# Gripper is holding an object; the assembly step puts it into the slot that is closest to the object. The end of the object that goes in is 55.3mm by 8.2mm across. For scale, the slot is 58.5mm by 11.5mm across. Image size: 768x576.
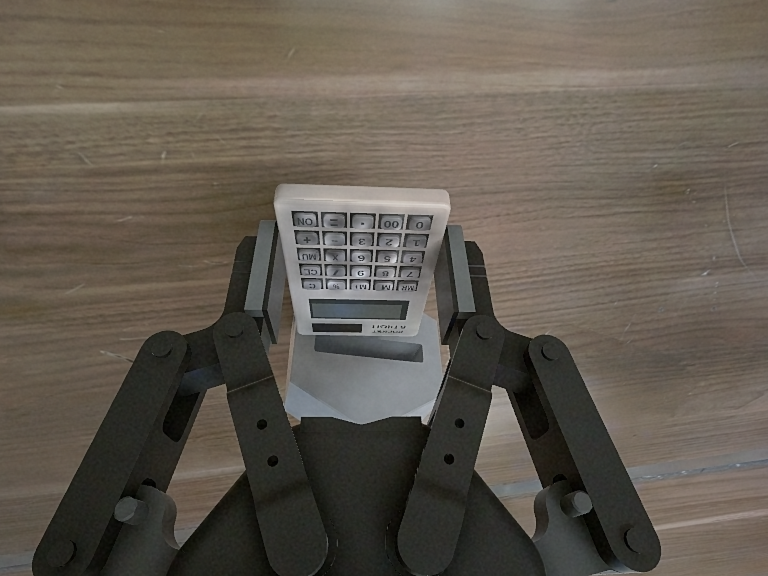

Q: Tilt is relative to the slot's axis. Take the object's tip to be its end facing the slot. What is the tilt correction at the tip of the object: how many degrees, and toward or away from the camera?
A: 7° toward the camera
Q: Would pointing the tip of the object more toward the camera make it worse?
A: No
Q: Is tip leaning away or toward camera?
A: away
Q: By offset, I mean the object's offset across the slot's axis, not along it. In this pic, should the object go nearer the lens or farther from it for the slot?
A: Farther
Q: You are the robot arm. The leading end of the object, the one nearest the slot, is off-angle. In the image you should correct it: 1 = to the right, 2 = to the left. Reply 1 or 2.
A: 2
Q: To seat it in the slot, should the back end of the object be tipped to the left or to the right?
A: right
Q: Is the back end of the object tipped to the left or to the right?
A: left
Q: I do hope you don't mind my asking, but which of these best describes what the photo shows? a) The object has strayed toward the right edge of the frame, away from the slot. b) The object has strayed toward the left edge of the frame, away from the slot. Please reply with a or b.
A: b
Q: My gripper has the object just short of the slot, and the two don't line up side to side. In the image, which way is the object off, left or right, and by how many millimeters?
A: Left, 9 mm
